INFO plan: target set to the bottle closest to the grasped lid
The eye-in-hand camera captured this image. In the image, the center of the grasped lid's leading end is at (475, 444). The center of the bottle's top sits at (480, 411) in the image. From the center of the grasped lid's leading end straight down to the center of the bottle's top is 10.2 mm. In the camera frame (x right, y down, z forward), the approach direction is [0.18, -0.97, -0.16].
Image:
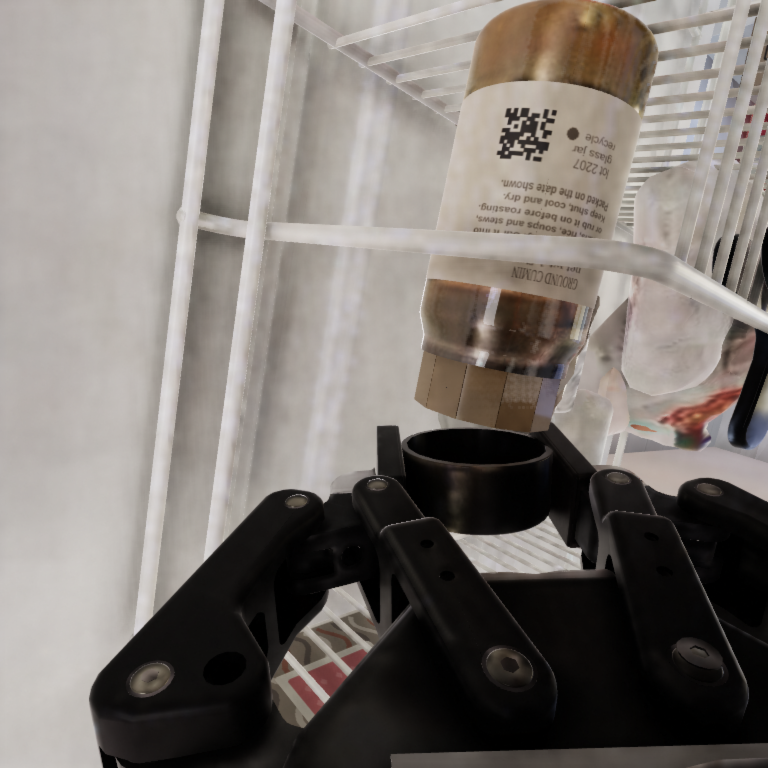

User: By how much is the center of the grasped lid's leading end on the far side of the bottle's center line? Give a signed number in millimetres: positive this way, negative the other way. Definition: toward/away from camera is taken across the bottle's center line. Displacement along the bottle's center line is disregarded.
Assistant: 2.6

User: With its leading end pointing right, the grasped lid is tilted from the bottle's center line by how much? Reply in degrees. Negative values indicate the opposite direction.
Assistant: -11

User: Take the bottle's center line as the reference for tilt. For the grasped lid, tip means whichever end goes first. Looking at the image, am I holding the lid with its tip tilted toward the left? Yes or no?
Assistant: Yes

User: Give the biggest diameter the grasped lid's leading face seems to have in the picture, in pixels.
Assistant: 152 px

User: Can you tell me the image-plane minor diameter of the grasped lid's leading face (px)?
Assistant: 40 px

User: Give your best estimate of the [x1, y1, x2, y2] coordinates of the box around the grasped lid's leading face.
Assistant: [400, 427, 552, 466]

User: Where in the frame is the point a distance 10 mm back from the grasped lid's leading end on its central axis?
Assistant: (474, 476)

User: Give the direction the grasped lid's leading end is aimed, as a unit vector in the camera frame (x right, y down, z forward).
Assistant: [-0.01, -0.99, -0.15]

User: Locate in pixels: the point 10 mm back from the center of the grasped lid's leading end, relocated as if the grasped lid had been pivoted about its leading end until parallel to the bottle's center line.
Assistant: (467, 476)

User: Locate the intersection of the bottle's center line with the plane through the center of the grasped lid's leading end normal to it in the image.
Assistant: (473, 445)

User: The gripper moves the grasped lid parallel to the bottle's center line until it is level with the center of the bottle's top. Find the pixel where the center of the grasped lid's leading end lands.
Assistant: (482, 410)
